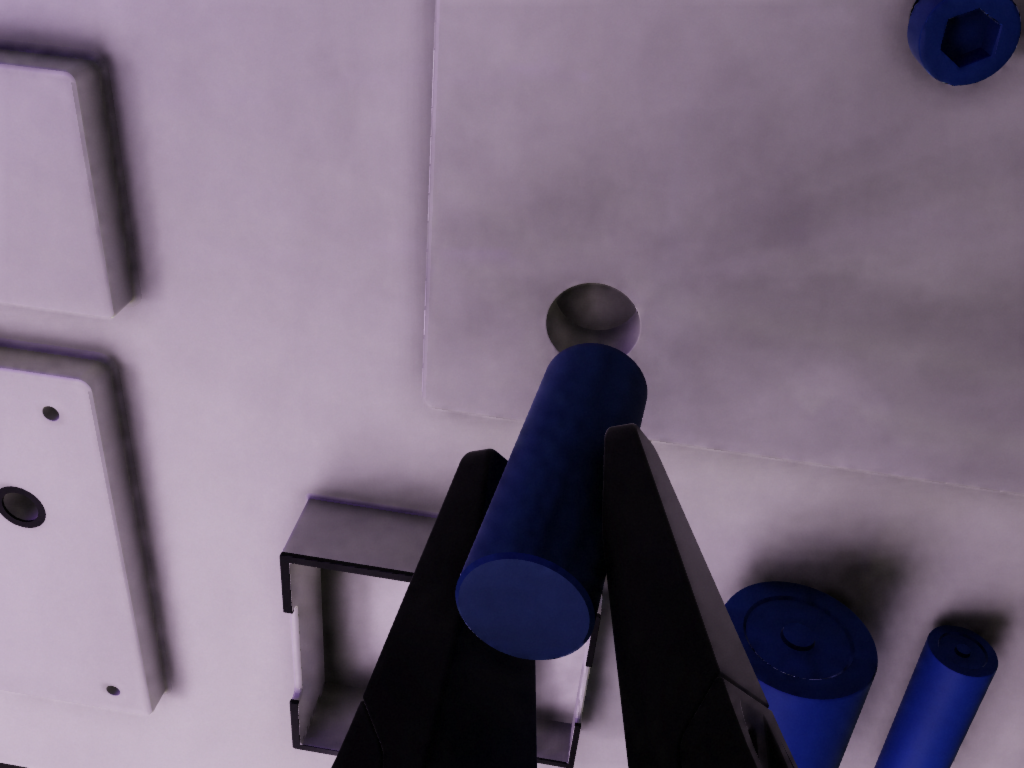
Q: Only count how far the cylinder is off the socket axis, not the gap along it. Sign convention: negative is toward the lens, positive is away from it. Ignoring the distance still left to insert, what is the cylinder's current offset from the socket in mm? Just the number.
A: -4
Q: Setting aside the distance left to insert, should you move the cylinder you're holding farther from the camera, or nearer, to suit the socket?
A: Farther
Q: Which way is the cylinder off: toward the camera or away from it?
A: Toward the camera, 4 mm.
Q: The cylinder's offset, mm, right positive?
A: 2 mm
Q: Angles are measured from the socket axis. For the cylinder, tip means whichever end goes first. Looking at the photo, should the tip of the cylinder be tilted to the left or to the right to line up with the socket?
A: To the left.
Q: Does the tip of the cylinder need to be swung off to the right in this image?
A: No.
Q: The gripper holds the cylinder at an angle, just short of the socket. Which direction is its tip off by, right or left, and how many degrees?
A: Right, 6 degrees
